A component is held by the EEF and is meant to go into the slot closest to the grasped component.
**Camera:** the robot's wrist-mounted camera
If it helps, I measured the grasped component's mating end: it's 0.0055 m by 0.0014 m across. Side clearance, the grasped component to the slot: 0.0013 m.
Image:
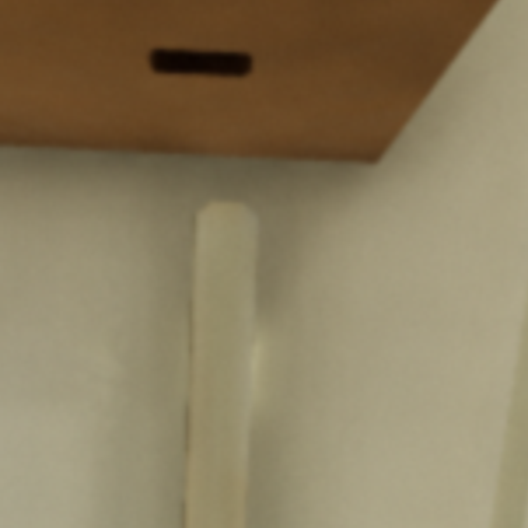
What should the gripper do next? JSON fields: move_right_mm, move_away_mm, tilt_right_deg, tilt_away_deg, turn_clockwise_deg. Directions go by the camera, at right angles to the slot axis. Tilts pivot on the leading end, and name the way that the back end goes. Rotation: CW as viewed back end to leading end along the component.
{"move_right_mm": -2.6, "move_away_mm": -0.1, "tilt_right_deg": 0, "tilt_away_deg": -5, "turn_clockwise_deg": -6}
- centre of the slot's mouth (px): (200, 63)
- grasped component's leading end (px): (227, 203)
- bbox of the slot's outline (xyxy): [148, 49, 252, 76]
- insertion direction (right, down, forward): [0.05, -1.00, -0.06]
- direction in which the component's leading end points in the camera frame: [0.05, -0.99, -0.14]
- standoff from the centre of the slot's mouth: 10.7 mm
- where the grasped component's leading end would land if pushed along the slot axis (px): (233, 65)
